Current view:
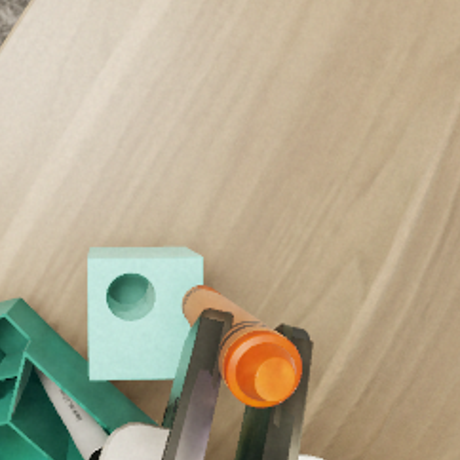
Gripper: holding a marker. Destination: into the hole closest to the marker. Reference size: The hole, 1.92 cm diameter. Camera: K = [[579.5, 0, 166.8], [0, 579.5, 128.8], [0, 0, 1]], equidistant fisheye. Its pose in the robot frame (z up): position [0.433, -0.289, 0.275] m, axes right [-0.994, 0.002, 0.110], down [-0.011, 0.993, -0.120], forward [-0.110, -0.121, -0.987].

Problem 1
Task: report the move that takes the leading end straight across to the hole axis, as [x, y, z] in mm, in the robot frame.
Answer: [24.9, -0.8, 0.0]
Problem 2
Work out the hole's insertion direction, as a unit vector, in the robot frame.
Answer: [0.00, 0.00, -1.00]
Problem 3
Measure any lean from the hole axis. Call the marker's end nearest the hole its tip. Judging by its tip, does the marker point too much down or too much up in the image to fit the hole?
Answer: down
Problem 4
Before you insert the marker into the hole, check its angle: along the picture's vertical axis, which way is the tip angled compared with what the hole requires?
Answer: Down
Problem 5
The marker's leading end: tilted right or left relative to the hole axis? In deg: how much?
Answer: Right, 3°
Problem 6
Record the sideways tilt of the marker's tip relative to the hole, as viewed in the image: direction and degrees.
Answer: Right, 3°
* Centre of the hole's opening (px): [130, 297]
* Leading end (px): [201, 304]
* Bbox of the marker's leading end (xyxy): [181, 284, 220, 323]
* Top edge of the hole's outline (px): [130, 272]
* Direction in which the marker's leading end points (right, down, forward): [-0.05, 0.18, 0.98]
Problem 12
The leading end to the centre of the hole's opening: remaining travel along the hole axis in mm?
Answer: Unclear from nearly end-on: about 1 to 25 mm. A side view would help.
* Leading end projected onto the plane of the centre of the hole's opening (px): [194, 297]
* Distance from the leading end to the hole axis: 25 mm
